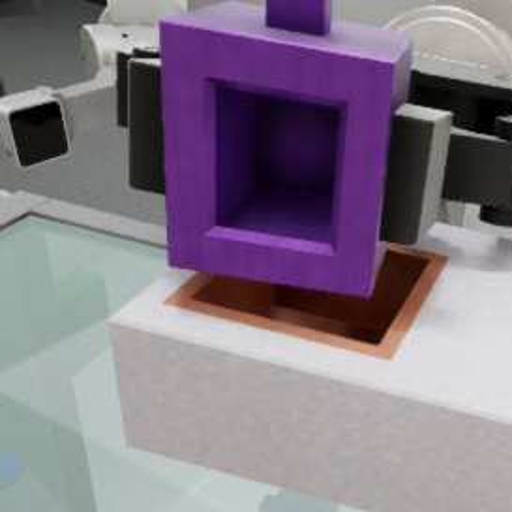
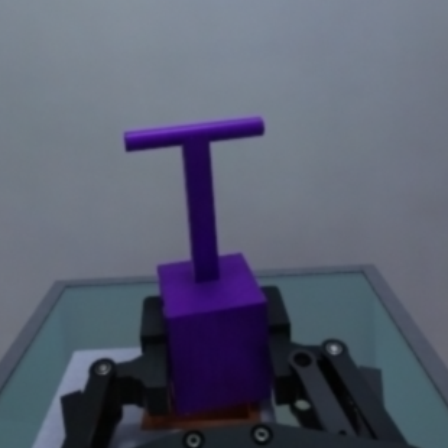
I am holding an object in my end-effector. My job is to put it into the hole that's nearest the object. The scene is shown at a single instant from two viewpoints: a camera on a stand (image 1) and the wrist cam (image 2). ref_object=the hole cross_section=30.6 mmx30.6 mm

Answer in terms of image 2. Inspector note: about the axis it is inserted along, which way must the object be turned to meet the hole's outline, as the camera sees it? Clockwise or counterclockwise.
clockwise

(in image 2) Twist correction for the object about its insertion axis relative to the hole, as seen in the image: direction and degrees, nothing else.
clockwise 10°

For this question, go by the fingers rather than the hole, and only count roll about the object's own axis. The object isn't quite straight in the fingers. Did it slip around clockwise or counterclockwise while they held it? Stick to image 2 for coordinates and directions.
It slipped around counterclockwise, 7 degrees.

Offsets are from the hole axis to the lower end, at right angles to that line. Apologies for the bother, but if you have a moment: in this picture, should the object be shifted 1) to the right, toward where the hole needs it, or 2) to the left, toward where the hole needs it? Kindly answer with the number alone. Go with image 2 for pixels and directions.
2

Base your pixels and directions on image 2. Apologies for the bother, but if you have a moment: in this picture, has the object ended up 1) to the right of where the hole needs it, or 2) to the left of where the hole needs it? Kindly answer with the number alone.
1

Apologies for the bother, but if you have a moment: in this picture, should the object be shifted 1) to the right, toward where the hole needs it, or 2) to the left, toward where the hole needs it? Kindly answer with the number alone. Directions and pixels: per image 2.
2

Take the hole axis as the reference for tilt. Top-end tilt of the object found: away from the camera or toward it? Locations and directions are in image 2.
The top end is tilted 5° toward the camera.

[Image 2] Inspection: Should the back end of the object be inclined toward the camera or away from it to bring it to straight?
The back end should be inclined 5° away from the camera.

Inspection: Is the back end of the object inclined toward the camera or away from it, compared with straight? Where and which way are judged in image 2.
The back end is inclined 5° toward the camera.
